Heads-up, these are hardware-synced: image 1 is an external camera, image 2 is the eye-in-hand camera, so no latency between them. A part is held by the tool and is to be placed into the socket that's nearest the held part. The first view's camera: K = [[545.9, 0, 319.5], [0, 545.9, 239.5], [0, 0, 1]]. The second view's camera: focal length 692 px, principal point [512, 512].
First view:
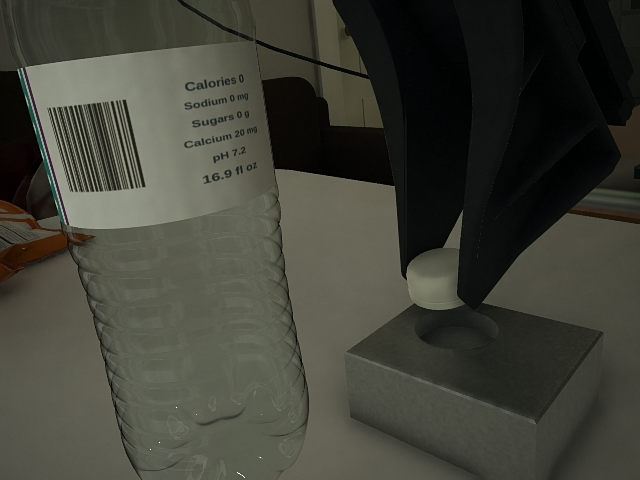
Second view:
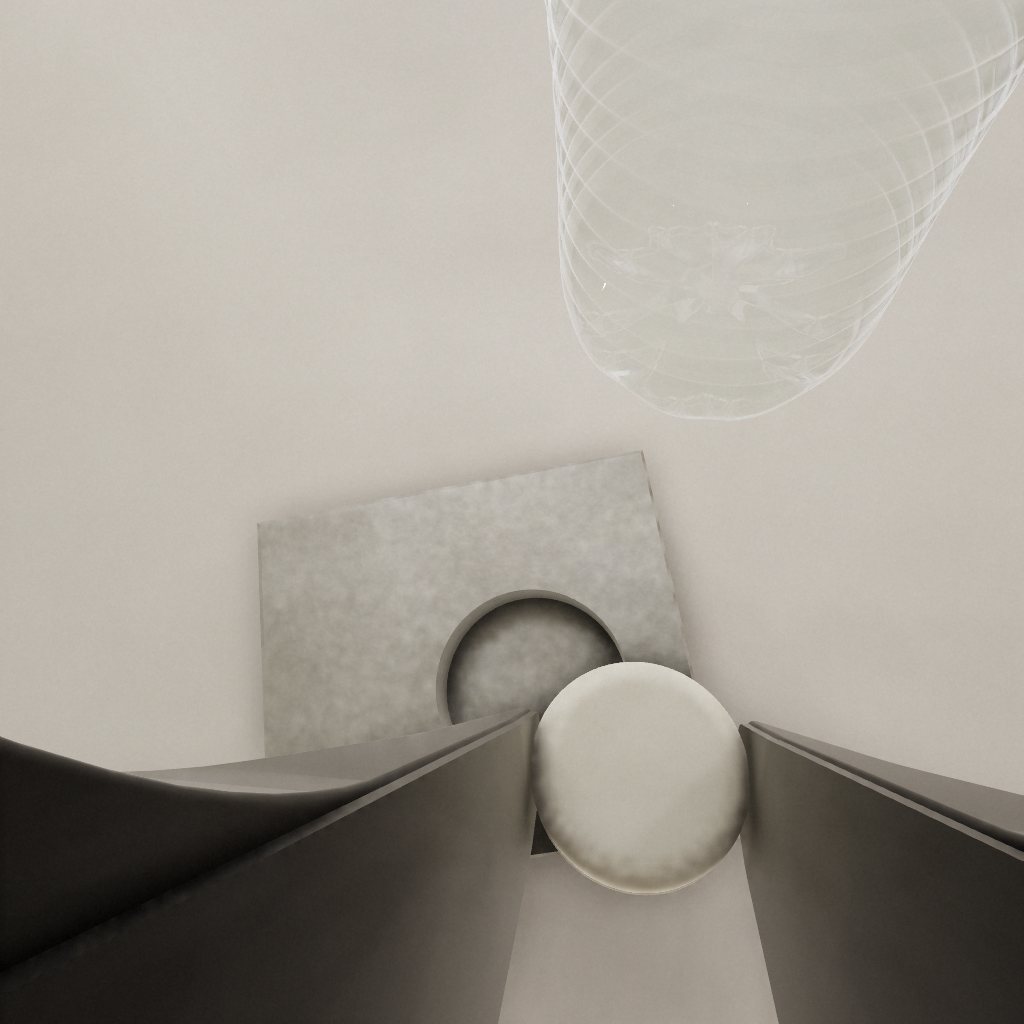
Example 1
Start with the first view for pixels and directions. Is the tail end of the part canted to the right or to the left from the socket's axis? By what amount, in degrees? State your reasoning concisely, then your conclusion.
Leading end at [444, 289]
10 mm back along its center line: [440, 268]
If it were straight, that would be at [443, 266]
The difference has a component of 3.2 px to the left
At about 2.55 px/mm, that's 3.2 / 2.55 = 1.3 mm
Its tail end leans asin(1.3 / 10) = 7° that way, so its leading end points to the right
=> left, 7°

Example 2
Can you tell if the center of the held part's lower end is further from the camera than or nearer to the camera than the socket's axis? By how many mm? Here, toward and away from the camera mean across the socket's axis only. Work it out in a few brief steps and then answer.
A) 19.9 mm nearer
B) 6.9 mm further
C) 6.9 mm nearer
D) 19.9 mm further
Leading end at [444, 289], socket at [455, 328]
Gap along the axis ≈ 6.9 mm
Pushed straight in, it lands at [444, 304]
Its miss has a component of 23.7 px further from the camera
Scale that way ≈ 1.19 px/mm
Offset = 23.7 / 1.19 = 19.9 mm
=> D

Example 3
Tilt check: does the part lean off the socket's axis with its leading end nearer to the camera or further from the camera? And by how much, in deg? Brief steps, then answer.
Leading end at [444, 289]
10 mm back along its center line: [440, 268]
If it were straight, that would be at [443, 266]
The difference has a component of 1.4 px nearer to the camera
At about 0.97 px/mm, that's 1.4 / 0.97 = 1.4 mm
Its tail end leans asin(1.4 / 10) = 8° that way, so its leading end points further from the camera
=> further, 8°

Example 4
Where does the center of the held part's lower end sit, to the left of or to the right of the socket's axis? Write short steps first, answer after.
Leading end at [444, 289], socket at [455, 328]
Gap along the axis ≈ 6.9 mm
Pushed straight in, it lands at [444, 304]
Its miss has a component of 10.1 px to the left
Scale that way ≈ 2.6 px/mm
Offset = 10.1 / 2.6 = 3.9 mm
=> left
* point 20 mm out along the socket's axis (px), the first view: [454, 279]
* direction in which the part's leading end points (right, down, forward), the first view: [0.25, 0.87, 0.43]
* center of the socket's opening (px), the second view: [530, 685]
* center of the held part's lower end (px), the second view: [635, 778]
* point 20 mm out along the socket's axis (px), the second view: [513, 676]
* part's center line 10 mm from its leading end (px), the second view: [637, 767]
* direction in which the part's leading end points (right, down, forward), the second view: [0.13, 0.47, 0.87]
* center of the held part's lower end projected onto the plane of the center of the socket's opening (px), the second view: [634, 775]
